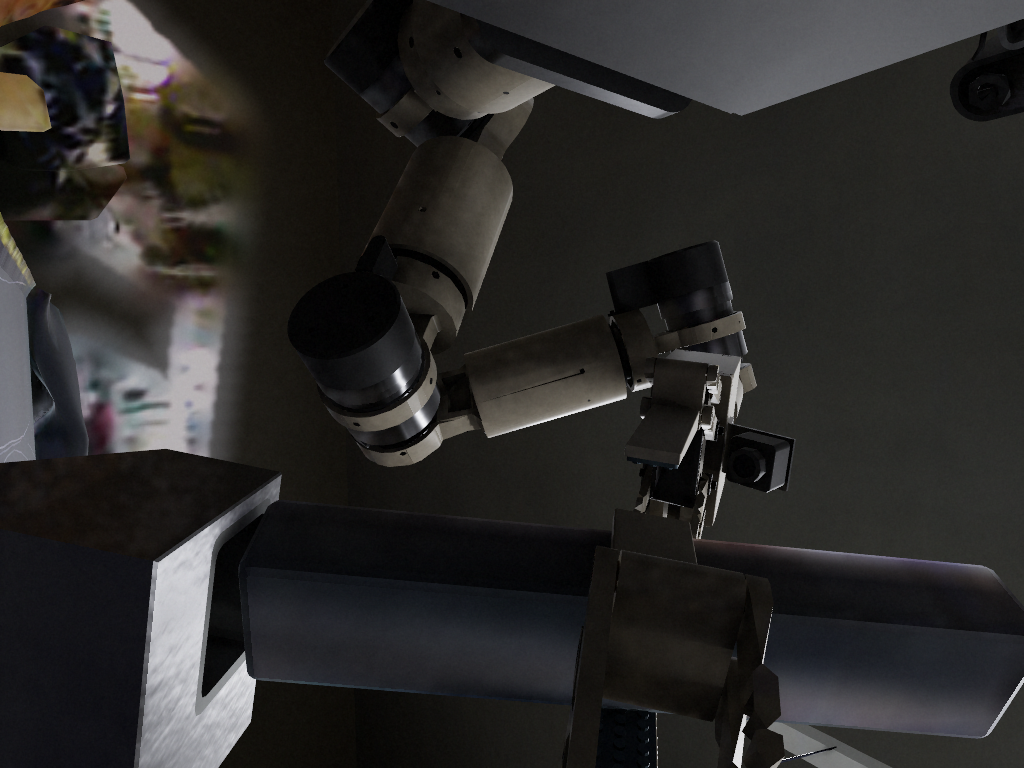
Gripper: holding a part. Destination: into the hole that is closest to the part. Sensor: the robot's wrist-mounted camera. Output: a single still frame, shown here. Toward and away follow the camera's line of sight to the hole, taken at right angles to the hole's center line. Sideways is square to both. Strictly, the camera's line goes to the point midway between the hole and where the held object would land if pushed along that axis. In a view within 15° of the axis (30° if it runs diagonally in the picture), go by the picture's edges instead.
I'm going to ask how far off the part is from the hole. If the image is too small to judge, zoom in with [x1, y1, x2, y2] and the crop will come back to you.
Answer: [100, 218, 650, 768]
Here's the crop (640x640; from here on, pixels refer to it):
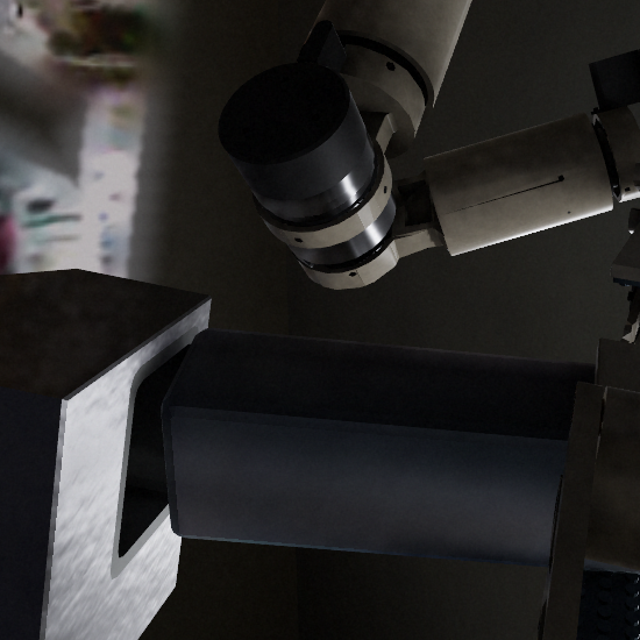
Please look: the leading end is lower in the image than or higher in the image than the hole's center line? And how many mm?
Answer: higher, 4.4 mm
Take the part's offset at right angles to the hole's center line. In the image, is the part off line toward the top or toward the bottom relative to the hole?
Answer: Toward the top
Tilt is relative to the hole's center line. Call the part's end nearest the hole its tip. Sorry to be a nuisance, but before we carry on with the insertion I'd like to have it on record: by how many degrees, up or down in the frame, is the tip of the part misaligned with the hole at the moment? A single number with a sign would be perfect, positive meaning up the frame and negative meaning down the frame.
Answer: -7°
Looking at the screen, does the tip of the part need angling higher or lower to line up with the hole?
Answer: Higher
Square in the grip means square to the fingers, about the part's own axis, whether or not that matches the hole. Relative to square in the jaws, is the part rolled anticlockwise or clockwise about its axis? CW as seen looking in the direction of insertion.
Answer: anticlockwise
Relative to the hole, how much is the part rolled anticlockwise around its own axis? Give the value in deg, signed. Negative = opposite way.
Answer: 18
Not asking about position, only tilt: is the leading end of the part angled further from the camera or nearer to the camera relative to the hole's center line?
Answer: nearer
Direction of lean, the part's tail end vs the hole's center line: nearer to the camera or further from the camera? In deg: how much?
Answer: further, 4 degrees
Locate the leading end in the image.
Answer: (181, 430)
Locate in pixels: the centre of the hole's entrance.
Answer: (157, 445)
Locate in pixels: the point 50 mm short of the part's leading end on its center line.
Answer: (398, 449)
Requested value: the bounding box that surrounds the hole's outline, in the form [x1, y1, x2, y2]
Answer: [116, 339, 194, 564]
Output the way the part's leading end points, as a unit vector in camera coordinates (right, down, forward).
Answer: [-0.99, -0.10, -0.05]
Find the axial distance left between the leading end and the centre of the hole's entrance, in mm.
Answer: 4.9 mm
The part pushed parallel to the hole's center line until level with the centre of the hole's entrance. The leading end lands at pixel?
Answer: (161, 425)
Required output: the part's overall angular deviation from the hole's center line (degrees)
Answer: 8 degrees
